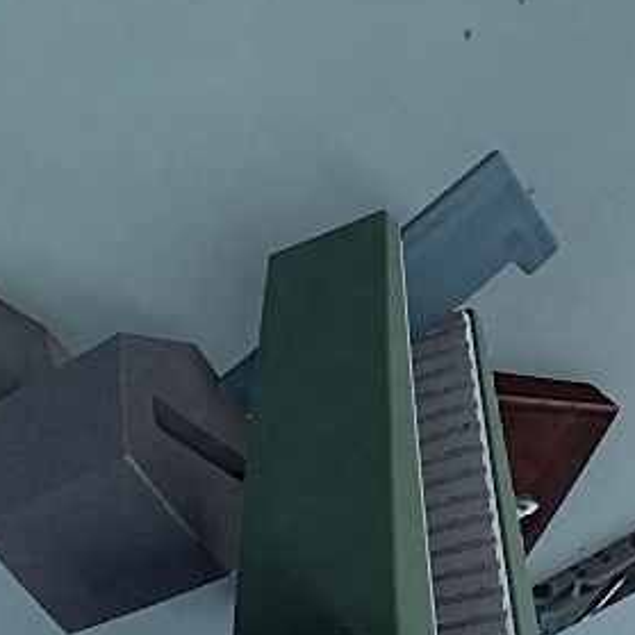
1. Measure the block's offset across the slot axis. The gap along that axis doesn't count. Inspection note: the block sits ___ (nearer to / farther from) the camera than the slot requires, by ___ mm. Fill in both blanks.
Farther from, 18.9 mm
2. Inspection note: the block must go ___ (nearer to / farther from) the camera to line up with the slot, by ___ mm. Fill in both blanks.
Nearer to, 18.9 mm
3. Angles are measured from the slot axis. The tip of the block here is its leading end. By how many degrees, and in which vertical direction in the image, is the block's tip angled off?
9° down
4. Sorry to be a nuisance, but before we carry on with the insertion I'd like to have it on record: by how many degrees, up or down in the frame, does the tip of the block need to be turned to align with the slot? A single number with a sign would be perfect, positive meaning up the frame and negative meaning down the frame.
+9°
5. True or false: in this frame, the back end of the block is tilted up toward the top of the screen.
True
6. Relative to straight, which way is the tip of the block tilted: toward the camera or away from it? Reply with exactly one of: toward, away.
toward
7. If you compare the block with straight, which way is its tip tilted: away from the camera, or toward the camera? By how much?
Toward the camera, 7 degrees
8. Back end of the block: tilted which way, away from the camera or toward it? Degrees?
Away from the camera, 7°
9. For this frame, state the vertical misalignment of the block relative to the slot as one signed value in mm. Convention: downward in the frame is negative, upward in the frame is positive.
+1.4 mm
